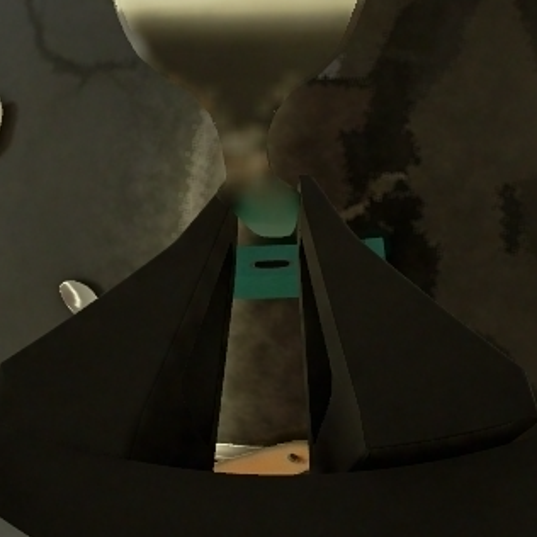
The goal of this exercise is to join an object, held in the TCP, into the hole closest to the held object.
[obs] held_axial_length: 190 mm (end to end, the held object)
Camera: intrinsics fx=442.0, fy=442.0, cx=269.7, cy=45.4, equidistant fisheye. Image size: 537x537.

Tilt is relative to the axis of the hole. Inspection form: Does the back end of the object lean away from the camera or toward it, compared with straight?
The back end leans 17° toward the camera.
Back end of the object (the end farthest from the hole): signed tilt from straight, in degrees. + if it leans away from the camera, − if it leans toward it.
-17°
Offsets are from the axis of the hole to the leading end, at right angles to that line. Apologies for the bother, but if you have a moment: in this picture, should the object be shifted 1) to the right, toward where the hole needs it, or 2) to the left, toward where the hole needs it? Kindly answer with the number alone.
2
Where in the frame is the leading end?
(275, 235)
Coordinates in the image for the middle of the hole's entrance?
(271, 264)
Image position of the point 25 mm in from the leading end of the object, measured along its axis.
(272, 226)
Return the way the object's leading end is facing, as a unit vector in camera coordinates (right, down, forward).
[0.05, 0.52, 0.85]
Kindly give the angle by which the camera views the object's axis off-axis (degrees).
7
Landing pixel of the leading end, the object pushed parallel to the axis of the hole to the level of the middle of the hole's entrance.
(282, 263)
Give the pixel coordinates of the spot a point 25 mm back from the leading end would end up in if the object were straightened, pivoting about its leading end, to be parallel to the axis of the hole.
(267, 205)
